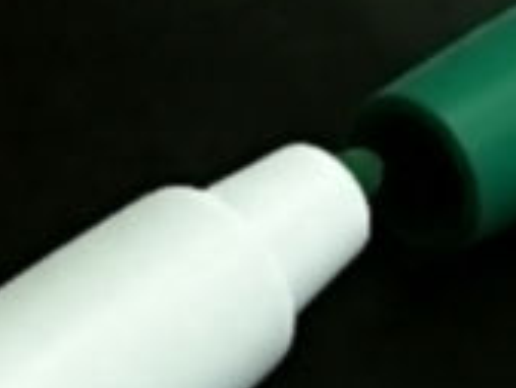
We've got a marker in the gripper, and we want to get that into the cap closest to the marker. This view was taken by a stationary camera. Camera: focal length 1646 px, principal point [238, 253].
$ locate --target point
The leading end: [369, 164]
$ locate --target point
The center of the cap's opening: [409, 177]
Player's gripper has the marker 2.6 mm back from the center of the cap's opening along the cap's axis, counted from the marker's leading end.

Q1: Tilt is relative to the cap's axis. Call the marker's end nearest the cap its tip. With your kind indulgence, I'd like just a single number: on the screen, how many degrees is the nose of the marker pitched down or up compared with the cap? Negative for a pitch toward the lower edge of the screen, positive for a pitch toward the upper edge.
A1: +5.5°

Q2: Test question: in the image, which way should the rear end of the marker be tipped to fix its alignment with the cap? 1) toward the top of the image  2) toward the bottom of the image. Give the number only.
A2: 1

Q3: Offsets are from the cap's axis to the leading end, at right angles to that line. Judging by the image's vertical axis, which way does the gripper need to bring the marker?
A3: Down

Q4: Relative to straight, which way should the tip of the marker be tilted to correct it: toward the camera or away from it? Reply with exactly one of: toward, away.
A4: toward

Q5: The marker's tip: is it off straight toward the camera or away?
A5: Away, by 7.6°.

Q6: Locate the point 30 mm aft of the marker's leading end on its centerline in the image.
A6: [137, 335]

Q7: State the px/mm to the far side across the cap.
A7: 6.6

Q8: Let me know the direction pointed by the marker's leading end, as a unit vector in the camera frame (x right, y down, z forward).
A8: [0.65, -0.47, 0.60]

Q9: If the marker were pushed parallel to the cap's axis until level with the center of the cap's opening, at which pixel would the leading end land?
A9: [390, 152]

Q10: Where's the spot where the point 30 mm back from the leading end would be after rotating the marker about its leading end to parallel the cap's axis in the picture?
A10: [96, 315]
